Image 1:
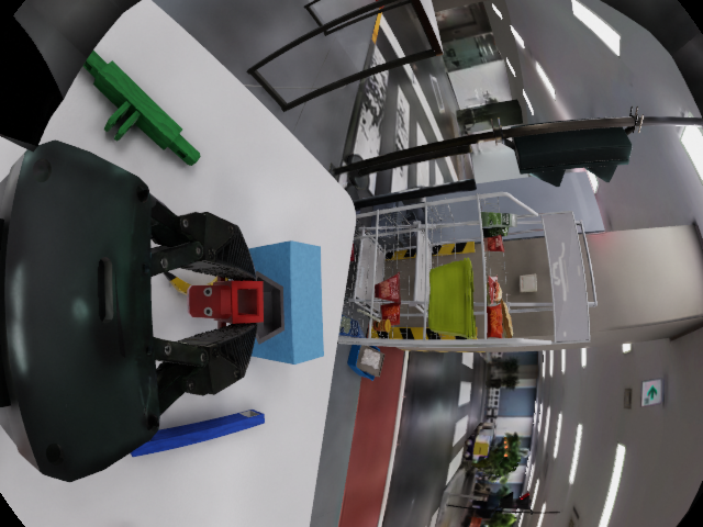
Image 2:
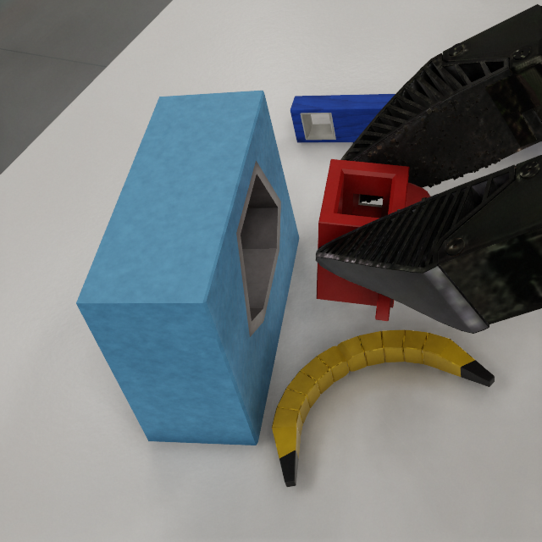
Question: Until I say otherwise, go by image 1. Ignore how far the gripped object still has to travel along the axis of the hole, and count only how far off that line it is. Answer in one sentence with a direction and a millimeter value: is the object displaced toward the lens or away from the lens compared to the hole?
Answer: It is displaced 11.0 mm toward the lens.
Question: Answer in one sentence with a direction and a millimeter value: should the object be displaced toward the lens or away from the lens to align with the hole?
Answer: It should be displaced 11.0 mm away from the lens.
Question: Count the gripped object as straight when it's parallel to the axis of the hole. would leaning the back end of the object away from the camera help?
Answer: no
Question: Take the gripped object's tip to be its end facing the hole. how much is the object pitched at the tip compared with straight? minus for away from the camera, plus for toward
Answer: +10°
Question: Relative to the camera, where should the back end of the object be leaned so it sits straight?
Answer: Toward the camera
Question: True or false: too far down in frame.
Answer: False
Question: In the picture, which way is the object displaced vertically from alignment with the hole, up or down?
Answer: Up
